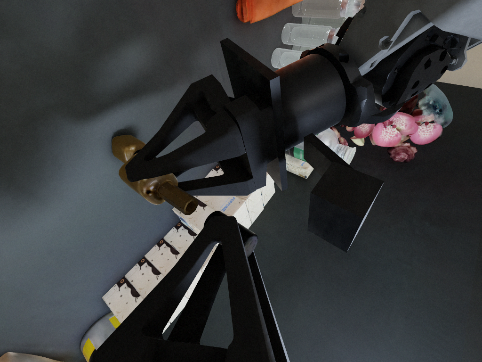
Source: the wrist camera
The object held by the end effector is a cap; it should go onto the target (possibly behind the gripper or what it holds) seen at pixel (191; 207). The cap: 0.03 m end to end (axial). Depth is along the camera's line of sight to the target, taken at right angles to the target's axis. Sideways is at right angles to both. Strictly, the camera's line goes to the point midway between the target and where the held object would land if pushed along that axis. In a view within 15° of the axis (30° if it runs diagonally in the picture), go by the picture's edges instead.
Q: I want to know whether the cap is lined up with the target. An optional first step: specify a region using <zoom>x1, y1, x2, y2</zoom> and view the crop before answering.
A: <zoom>150, 160, 260, 270</zoom>
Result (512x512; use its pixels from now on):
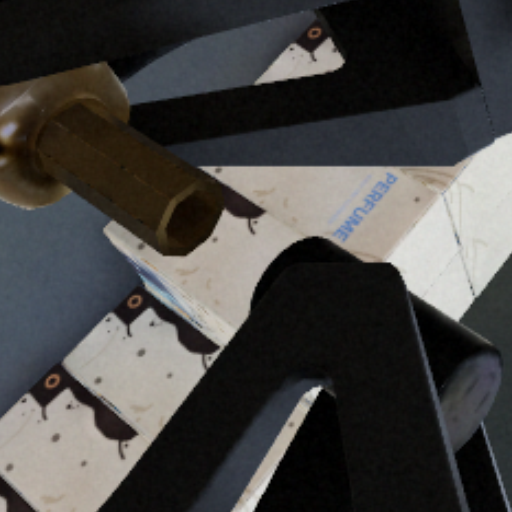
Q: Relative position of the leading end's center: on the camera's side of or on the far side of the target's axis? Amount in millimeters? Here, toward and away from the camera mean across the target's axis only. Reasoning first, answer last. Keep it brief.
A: Leading end at (291, 287), target at (191, 219)
Gap along the axis ≈ 14.6 mm
Pushed straight on, it lands at (216, 235)
Its miss has a component of 29.4 px away from the camera
Scale that way ≈ 4.36 px/mm
Offset = 29.4 / 4.36 = 6.7 mm
So: 6.7 mm to the far side
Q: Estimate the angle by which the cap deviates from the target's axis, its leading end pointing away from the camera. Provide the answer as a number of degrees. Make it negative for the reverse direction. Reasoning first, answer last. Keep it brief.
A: Leading end at (291, 287)
20 mm back along its center line: (404, 365)
If it were straight, that would be at (407, 367)
The difference has a component of 3.7 px towards the camera
At about 3.27 px/mm, that's 3.7 / 3.27 = 1.1 mm
Its tail end leans asin(1.1 / 20) = 3° that way, so its leading end points away from the camera
So: 3
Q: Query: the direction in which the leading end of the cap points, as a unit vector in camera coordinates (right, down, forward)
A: [-0.75, -0.38, 0.54]
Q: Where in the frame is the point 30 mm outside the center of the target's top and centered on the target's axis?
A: (359, 334)
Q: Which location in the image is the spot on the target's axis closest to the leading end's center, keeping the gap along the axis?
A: (268, 272)
